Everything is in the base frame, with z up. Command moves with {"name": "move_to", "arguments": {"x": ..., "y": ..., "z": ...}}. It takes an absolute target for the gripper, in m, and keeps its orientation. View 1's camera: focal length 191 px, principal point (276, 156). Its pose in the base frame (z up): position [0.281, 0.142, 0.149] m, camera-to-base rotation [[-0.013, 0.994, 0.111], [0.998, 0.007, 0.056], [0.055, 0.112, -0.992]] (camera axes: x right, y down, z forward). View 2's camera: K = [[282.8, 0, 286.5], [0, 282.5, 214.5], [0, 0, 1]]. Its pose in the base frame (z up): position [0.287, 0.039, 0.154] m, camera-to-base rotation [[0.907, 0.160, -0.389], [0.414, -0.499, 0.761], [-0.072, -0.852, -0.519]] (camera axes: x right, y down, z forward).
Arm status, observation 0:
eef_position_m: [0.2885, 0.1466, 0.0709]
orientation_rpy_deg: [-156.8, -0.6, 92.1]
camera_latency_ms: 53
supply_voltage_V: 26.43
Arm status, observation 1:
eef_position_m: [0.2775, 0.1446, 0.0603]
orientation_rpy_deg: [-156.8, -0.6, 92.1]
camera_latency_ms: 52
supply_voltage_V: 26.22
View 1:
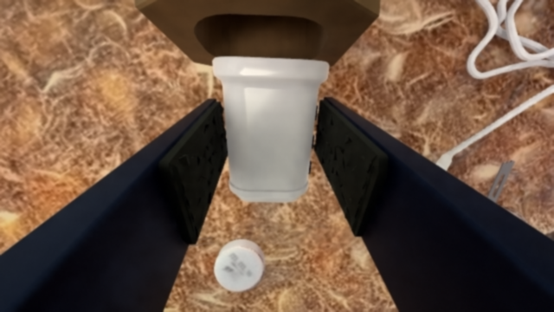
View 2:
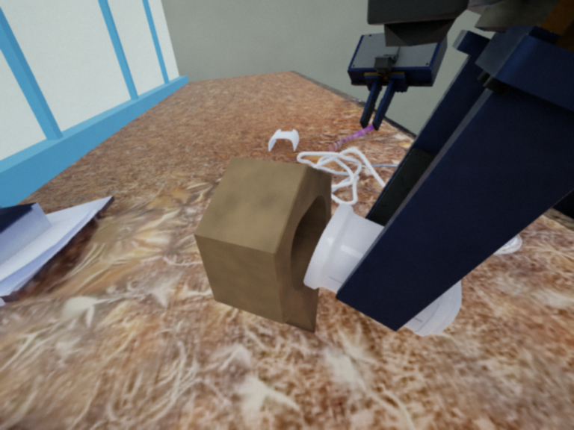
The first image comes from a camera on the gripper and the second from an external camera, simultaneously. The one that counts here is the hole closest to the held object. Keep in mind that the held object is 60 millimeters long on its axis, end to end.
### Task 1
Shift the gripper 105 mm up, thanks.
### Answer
{"name": "move_to", "arguments": {"x": 0.2775, "y": 0.1446, "z": 0.1653}}

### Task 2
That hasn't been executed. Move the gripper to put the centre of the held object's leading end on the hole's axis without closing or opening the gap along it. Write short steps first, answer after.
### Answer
Now at [0.2775, 0.1446, 0.0603]
Move by [0.0000, -0.0035, 0.0016]
x: 0.2775 + 0.0000 = 0.2775
y: 0.1446 - 0.0035 = 0.1411
z: 0.0603 + 0.0016 = 0.0619
So: {"name": "move_to", "arguments": {"x": 0.2775, "y": 0.1411, "z": 0.0619}}
